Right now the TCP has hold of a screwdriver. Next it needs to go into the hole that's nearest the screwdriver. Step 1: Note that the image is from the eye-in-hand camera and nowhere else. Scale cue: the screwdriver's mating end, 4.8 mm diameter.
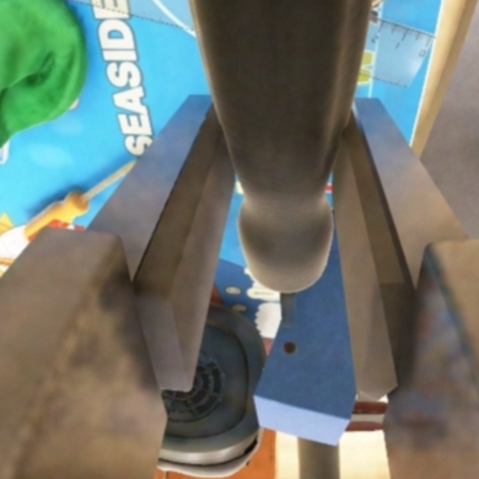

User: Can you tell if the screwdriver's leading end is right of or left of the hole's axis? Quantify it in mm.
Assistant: left, 0.6 mm

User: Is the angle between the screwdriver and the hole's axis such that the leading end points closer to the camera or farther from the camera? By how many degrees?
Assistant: farther, 12°

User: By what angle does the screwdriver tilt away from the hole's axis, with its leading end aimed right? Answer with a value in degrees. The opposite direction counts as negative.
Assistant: 1

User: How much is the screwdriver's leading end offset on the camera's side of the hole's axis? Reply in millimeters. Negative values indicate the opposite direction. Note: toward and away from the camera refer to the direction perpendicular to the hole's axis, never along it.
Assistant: 1.6

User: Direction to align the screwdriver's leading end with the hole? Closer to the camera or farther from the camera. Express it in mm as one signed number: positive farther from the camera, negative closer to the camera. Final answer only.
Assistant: 1.6
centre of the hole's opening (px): (289, 347)
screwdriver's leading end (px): (288, 326)
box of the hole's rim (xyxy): [283, 342, 296, 353]
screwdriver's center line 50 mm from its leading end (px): (287, 288)
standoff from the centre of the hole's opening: 25.1 mm
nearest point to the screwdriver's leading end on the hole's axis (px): (290, 322)
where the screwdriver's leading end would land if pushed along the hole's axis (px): (288, 351)
